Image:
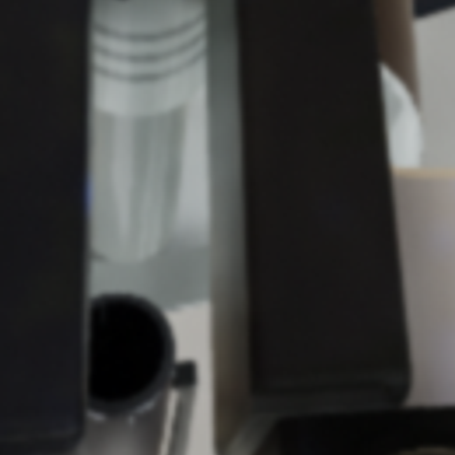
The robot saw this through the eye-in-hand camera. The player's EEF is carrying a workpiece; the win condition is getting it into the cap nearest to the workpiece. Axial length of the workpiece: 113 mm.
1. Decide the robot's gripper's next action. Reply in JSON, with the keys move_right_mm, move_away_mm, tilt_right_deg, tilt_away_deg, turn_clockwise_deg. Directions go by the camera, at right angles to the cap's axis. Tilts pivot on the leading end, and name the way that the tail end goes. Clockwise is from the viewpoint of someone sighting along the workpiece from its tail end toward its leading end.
{"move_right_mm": -0.1, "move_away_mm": -0.1, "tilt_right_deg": 1, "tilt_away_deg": 1, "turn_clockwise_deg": 0}
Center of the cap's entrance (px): [115, 349]
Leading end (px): [128, 215]
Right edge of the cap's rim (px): [165, 351]
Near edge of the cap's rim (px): [110, 401]
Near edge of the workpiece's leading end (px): [124, 262]
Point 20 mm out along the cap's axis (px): [124, 256]
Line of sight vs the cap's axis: 24°
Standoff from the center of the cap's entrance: 27.5 mm
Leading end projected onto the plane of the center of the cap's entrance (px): [116, 349]
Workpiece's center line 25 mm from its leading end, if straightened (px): [143, 54]
